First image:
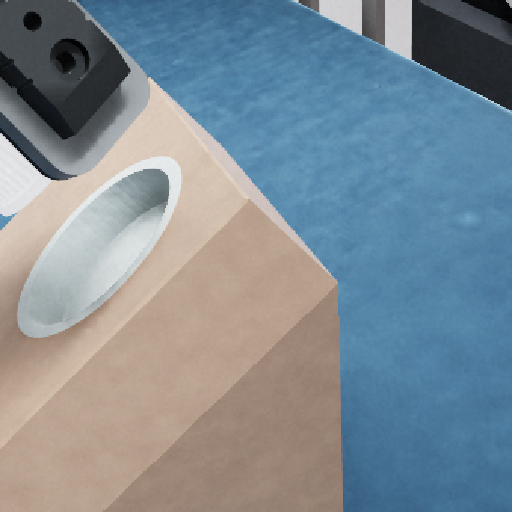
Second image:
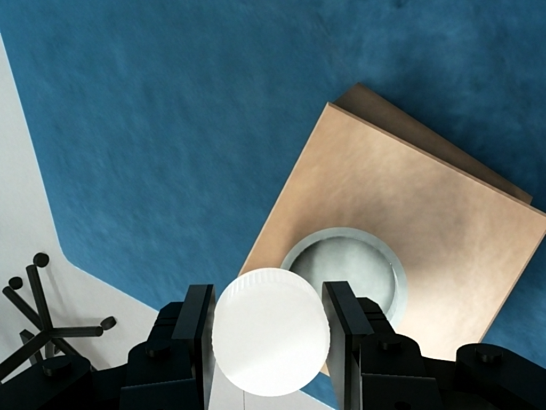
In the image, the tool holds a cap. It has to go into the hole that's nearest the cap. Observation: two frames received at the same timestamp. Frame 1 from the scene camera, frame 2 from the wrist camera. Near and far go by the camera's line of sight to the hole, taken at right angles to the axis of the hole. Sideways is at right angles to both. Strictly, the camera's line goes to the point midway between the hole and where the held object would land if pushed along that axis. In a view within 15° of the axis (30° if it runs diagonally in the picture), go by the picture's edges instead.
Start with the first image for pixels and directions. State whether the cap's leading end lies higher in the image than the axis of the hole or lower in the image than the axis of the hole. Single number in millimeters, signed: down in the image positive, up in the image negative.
-10
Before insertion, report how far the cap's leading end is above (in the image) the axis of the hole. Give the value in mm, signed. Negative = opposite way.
+10
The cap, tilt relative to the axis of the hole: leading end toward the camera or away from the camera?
toward
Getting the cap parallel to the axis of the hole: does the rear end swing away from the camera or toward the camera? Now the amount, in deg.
7.4 deg toward
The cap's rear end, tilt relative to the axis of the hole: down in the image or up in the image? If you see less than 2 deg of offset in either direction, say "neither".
down
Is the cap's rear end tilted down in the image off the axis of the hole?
yes
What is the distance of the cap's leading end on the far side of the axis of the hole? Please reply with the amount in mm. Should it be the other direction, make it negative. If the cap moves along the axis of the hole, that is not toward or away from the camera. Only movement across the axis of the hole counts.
-19
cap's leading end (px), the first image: (61, 141)
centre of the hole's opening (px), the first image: (96, 245)
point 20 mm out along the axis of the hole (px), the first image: (20, 178)
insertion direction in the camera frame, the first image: [0.71, 0.60, 0.37]
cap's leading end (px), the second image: (269, 322)
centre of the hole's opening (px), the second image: (341, 292)
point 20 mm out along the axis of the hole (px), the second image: (343, 310)
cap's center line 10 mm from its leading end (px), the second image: (270, 334)
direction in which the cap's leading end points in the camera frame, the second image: [-0.05, -0.10, 0.99]
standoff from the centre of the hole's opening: 25 mm
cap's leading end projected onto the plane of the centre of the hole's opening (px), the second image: (276, 298)
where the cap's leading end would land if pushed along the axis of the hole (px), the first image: (162, 232)
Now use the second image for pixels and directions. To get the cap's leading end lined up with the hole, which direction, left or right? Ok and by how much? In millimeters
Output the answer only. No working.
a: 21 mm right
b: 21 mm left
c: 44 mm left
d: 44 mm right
a
